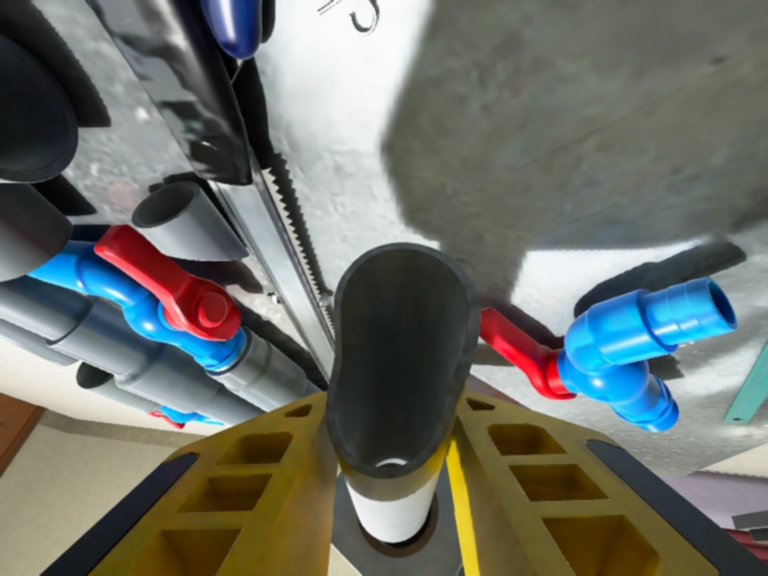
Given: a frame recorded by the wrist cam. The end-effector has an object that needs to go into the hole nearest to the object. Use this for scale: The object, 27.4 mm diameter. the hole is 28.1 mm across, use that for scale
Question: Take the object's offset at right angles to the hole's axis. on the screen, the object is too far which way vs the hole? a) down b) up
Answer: b
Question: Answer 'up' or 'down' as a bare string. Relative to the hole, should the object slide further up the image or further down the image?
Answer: down
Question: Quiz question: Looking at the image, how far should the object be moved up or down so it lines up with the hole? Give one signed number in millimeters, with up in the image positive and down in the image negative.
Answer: -1 mm
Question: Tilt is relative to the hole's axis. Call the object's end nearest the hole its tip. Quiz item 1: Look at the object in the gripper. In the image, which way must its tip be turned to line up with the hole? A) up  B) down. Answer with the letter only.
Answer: A
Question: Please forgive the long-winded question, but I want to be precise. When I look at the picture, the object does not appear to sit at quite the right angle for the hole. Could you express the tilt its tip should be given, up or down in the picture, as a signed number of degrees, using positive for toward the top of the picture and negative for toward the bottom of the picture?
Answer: +7°
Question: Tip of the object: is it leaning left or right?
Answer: Left.
